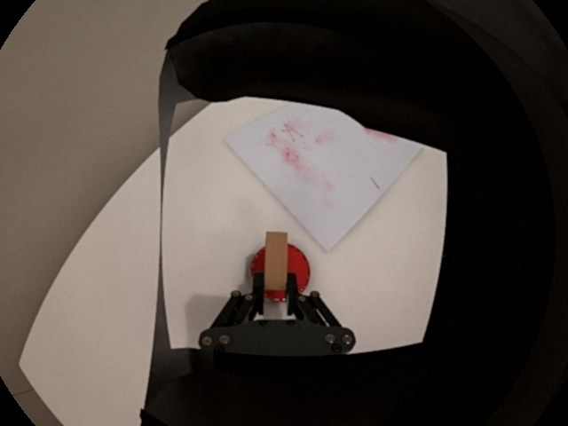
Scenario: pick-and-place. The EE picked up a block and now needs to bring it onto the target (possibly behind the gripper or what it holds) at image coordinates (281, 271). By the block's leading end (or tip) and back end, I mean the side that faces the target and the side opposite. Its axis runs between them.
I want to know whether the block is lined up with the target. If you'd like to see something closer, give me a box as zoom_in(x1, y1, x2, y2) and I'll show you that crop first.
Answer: zoom_in(200, 210, 330, 340)
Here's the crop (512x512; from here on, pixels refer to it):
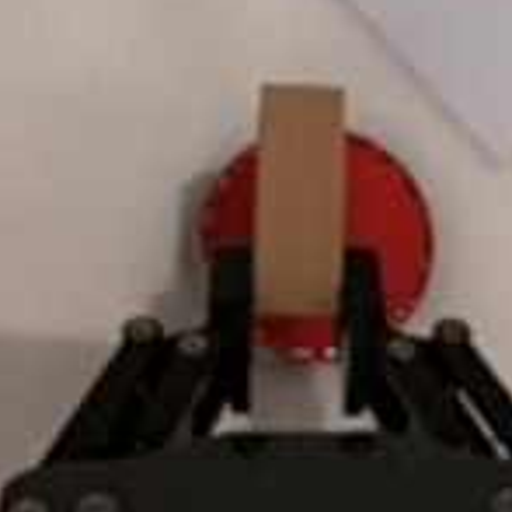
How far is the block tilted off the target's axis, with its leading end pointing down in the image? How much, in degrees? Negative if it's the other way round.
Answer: -3.5
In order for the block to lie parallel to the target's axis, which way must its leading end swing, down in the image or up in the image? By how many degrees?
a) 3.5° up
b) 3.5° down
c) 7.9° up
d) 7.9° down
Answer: b
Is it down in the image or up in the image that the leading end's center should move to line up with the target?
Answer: Down
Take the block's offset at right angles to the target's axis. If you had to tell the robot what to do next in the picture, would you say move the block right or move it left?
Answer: I'd say move it right.
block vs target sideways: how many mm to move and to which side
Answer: 12.4 mm, right
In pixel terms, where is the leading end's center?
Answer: (293, 210)
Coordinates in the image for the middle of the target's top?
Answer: (320, 242)
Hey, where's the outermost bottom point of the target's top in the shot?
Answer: (320, 361)
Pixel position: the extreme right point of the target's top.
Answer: (435, 243)
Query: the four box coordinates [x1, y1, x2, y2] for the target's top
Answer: [200, 126, 435, 359]
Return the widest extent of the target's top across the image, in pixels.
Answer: 237 px
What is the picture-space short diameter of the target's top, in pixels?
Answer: 230 px
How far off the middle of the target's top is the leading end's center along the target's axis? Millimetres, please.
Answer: Hard to tell when looking along the axis: probably 26 to 51 mm. A look from the side would settle it.
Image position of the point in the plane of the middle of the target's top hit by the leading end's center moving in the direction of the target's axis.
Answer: (274, 230)
